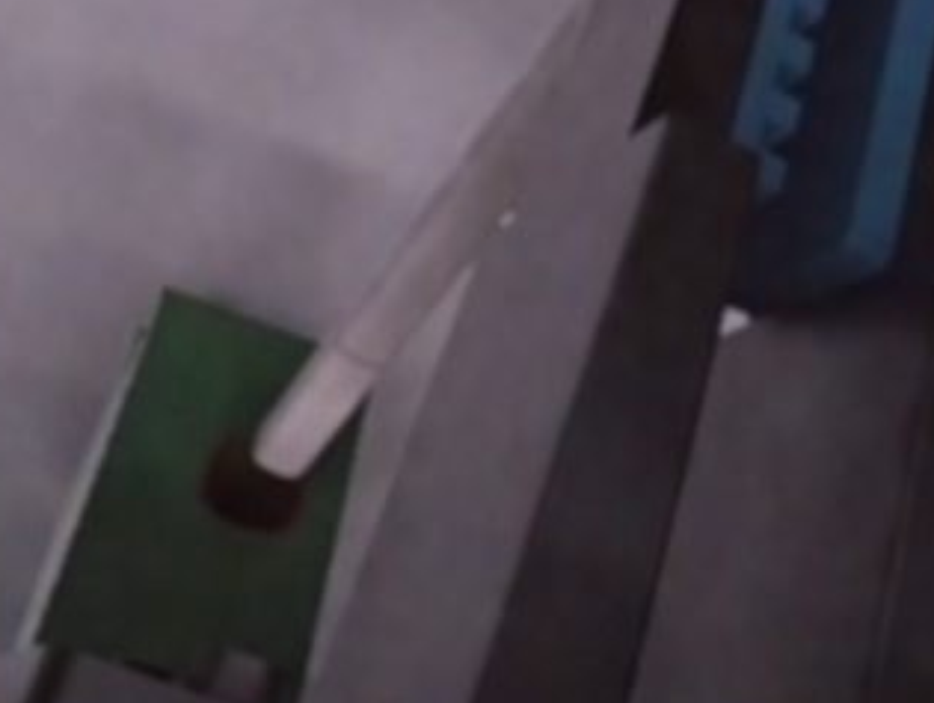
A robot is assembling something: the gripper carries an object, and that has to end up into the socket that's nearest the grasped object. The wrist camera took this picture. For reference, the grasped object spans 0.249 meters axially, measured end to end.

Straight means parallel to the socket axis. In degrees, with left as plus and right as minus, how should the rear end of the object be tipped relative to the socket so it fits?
+5°
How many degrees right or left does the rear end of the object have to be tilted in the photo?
5° left.
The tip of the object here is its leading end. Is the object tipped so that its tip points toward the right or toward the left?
Its tip points toward the left.
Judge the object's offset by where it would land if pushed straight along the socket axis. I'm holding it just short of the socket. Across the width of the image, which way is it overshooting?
To the right.
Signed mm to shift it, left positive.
0.7 mm
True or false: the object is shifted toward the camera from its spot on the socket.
False
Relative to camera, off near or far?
Far
